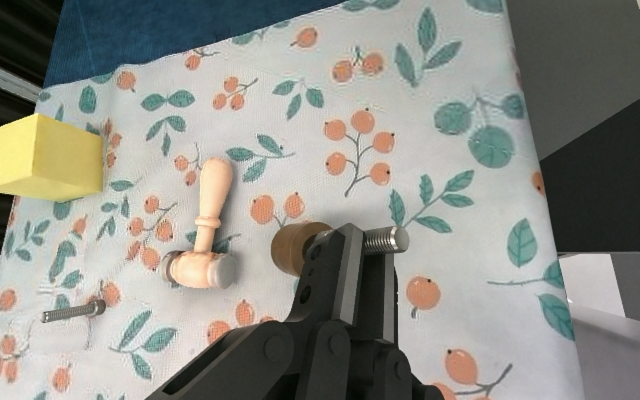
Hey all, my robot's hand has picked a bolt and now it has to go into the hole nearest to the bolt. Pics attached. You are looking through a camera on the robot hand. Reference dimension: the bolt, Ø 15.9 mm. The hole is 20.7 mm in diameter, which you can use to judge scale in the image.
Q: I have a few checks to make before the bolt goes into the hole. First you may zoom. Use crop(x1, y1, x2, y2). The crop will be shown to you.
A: crop(240, 150, 410, 320)
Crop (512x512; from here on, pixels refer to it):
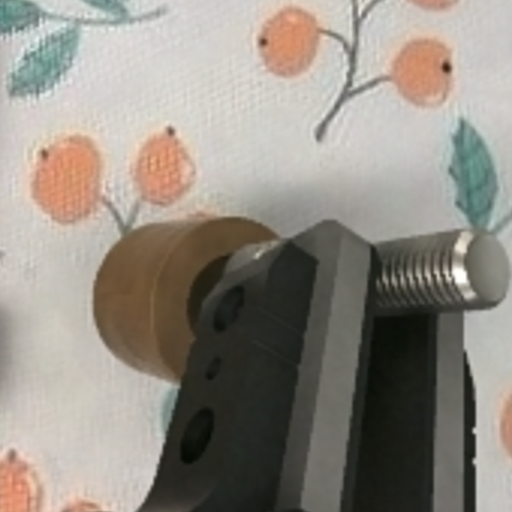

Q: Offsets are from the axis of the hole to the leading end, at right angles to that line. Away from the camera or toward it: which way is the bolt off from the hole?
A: toward

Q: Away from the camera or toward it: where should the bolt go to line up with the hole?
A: Away from it

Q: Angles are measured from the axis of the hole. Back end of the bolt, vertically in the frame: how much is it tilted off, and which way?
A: 6°, up

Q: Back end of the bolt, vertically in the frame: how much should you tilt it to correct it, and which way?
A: 6°, down

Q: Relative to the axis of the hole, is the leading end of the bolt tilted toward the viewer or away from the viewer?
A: toward
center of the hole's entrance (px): x=234, y=306
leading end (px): x=257, y=291
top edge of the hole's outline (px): x=240, y=254
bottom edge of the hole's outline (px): x=228, y=360
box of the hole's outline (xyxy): [186, 253, 278, 359]
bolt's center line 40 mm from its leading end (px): x=429, y=273
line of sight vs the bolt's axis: 33 degrees
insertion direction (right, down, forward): [-0.48, 0.11, 0.87]
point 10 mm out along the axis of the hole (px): x=259, y=310
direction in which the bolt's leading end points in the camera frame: [-0.52, 0.21, 0.83]
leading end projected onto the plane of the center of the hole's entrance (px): x=195, y=285
